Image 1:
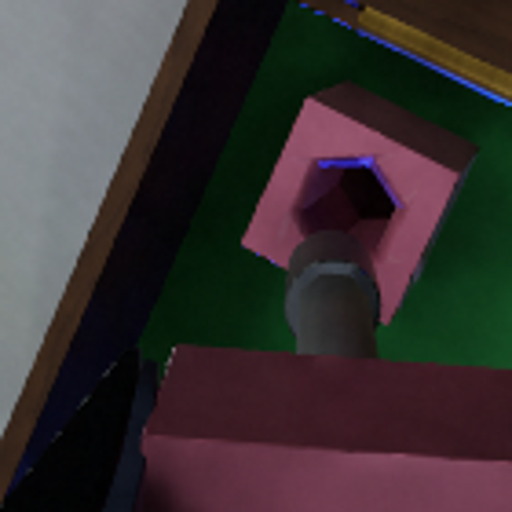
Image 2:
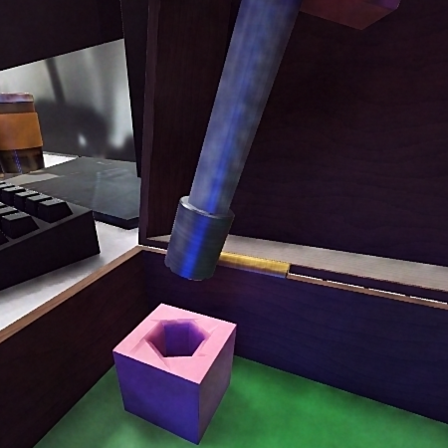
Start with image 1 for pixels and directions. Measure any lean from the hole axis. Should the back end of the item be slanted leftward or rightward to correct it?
It should be slanted leftward.

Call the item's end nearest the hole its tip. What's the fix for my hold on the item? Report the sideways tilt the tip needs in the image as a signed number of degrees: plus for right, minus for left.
16°

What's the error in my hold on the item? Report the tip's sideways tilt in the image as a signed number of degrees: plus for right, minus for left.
-16°

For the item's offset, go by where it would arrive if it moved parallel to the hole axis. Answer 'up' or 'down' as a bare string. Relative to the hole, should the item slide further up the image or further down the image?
up

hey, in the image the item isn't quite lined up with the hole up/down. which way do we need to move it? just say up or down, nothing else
up

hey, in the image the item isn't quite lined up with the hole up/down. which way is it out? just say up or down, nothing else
down

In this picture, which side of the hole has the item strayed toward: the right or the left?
It has strayed toward the right.
